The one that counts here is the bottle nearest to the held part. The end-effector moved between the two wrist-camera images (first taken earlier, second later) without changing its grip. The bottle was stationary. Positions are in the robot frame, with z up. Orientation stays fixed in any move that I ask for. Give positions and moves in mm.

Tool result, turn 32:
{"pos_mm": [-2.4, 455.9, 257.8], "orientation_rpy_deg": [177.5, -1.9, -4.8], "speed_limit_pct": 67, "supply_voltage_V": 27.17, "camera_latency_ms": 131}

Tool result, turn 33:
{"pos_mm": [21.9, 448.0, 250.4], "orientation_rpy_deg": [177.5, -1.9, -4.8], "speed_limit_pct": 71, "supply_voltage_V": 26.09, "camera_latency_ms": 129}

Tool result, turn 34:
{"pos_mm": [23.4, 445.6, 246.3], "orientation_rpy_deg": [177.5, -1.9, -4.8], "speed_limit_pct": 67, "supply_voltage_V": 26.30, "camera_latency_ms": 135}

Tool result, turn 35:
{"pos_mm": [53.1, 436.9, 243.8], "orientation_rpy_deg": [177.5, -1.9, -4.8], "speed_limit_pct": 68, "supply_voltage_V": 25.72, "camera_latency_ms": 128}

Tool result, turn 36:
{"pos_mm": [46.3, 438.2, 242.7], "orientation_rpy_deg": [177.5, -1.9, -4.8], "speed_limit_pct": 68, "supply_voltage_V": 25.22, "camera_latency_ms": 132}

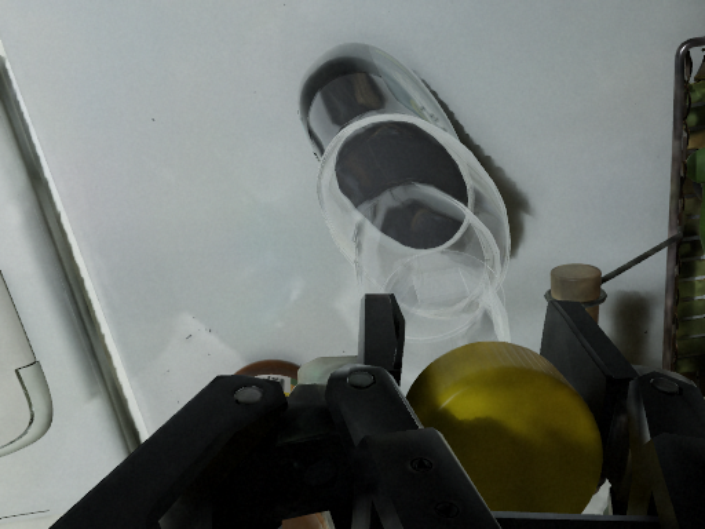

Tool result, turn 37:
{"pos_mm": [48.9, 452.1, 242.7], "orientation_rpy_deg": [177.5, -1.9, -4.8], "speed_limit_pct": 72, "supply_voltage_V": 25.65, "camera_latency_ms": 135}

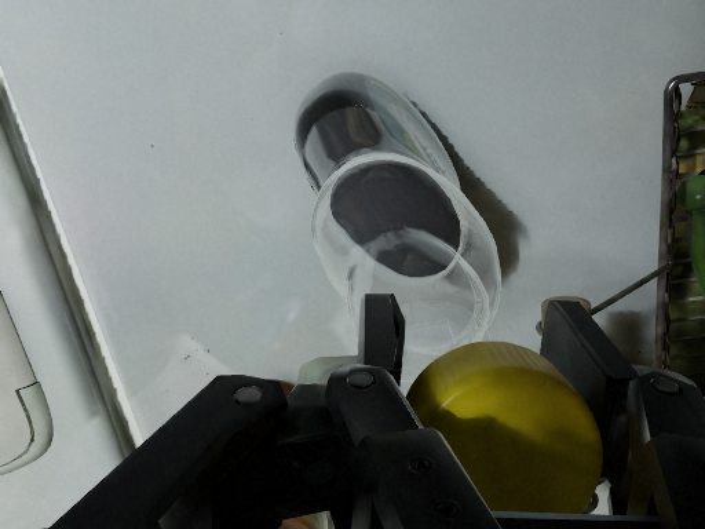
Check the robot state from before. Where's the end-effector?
[48.9, 452.1, 242.7]
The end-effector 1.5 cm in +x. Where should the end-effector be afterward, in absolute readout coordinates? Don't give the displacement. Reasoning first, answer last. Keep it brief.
Now at [48.9, 452.1, 242.7]
Move by [15.0, 0.0, 0.0]
x: 48.9 + 15.0 = 63.9
y: 452.1 + 0.0 = 452.1
z: 242.7 + 0.0 = 242.7
Answer: [63.9, 452.1, 242.7]
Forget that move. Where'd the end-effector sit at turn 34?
[23.4, 445.6, 246.3]
